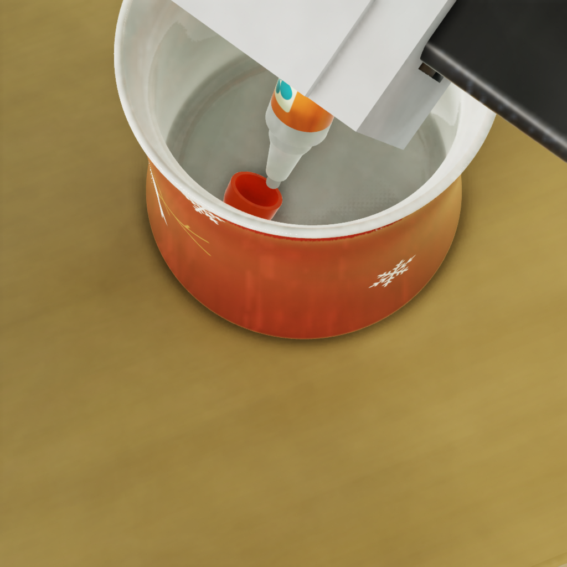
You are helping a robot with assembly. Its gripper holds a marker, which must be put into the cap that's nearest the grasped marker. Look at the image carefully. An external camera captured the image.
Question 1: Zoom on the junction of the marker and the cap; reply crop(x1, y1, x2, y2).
crop(210, 80, 360, 230)
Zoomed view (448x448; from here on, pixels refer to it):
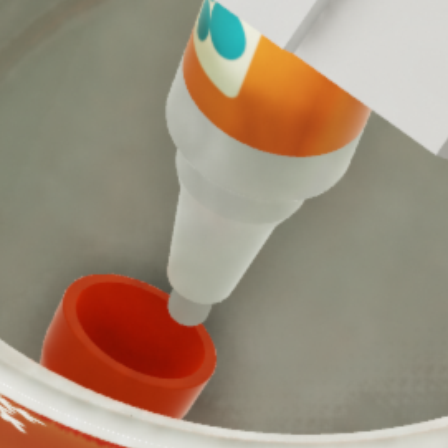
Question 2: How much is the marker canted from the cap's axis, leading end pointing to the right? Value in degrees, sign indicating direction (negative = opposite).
6
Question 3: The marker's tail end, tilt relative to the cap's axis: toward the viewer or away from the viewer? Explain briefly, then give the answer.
If it were straight, the marker would be seen about 58° from end-on
It's seen about 44° from end-on
Its tail end leans 58 - 44 = 14° toward the viewer, so its leading end points away from the viewer
=> toward
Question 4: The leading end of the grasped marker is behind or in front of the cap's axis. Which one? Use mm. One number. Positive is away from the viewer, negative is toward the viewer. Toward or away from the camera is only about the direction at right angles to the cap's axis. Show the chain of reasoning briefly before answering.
Leading end at [185, 315], cap at [140, 330]
Gap along the axis ≈ 5.0 mm
Pushed straight in, it lands at [162, 356]
Its miss has a component of 12.0 px toward the viewer
Scale that way ≈ 6.03 px/mm
Offset = 12.0 / 6.03 = 2.0 mm
=> -2.0
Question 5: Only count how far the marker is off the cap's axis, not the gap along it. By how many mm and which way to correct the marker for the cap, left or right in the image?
2.8 mm left
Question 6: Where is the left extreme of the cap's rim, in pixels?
[78, 295]
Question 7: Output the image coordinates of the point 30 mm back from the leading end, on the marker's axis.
[275, 87]
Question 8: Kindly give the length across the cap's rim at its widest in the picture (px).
141 px
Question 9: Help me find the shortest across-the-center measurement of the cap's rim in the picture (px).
76 px
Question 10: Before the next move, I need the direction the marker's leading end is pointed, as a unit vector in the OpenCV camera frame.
[-0.26, 0.60, 0.76]
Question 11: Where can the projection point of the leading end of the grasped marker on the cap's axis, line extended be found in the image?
[163, 289]
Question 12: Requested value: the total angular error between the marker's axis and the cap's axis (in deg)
15 deg
